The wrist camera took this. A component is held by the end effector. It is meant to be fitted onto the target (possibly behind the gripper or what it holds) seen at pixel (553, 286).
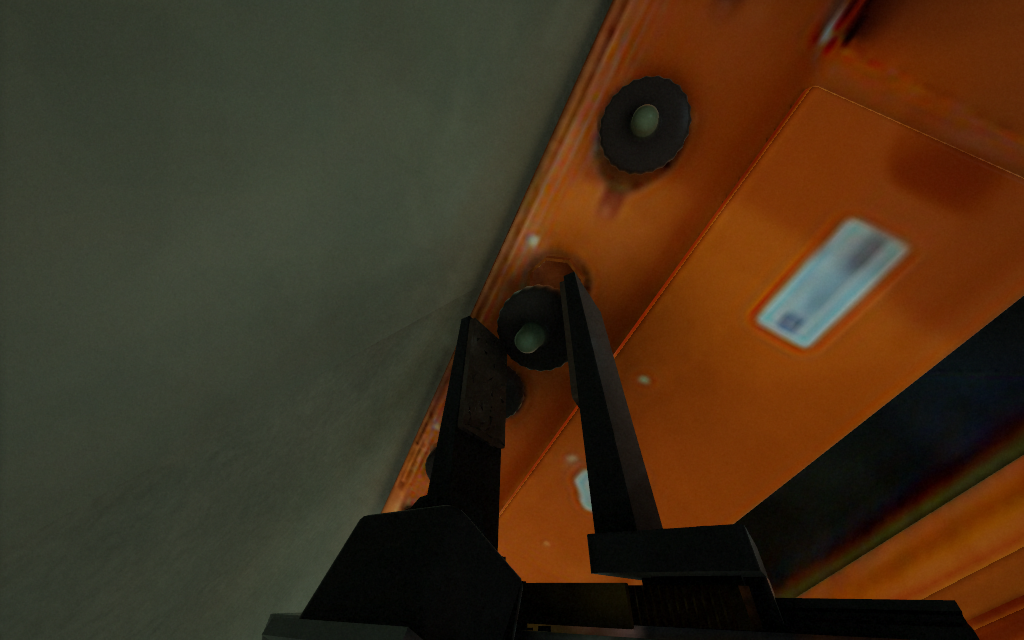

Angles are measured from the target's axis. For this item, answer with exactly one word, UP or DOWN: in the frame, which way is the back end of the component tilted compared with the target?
UP
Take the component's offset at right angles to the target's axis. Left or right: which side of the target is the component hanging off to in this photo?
right
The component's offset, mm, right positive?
1.9 mm
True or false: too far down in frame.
True
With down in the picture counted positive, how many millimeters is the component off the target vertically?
9.2 mm
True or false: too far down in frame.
True
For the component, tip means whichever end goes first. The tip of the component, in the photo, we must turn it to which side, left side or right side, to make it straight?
left
